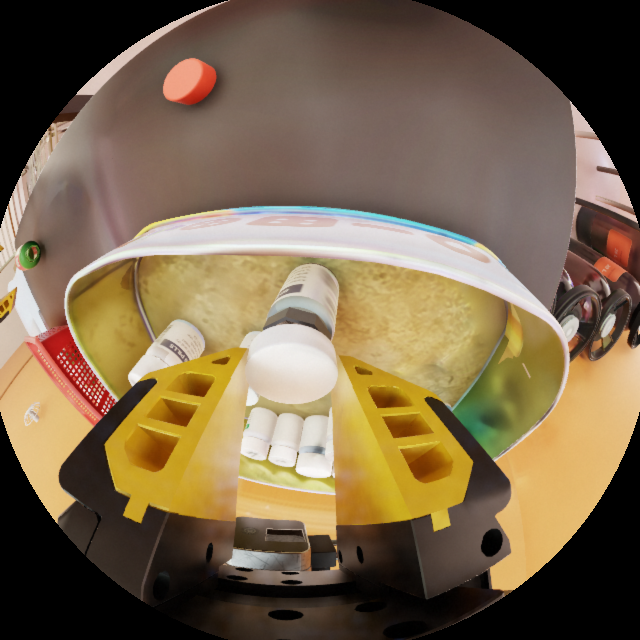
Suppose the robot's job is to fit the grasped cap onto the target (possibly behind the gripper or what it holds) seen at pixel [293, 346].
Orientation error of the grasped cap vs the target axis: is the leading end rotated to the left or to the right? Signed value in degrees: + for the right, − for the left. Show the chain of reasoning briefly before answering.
Leading end at (292, 357)
10 mm back along its center line: (291, 378)
If it were straight, that would be at (286, 377)
The difference has a component of 4.9 px to the right
At about 2.86 px/mm, that's 4.9 / 2.86 = 1.7 mm
Its tail end leans asin(1.7 / 10) = 10° that way, so its leading end points to the left
So: -10

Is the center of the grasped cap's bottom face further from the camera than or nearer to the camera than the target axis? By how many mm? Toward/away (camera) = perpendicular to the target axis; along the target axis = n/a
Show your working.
Leading end at (292, 357), target at (293, 346)
Gap along the axis ≈ 3.9 mm
Pushed straight on, it lands at (294, 350)
Its miss has a component of 3.9 px further from the camera
Scale that way ≈ 1.82 px/mm
Offset = 3.9 / 1.82 = 2.1 mm
So: 2.1 mm further

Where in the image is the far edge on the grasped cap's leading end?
(284, 383)

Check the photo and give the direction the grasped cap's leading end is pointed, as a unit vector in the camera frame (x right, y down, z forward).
[-0.06, -0.59, 0.80]

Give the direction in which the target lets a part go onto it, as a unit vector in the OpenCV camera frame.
[0.12, -0.58, 0.81]

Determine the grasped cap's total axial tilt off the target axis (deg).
10
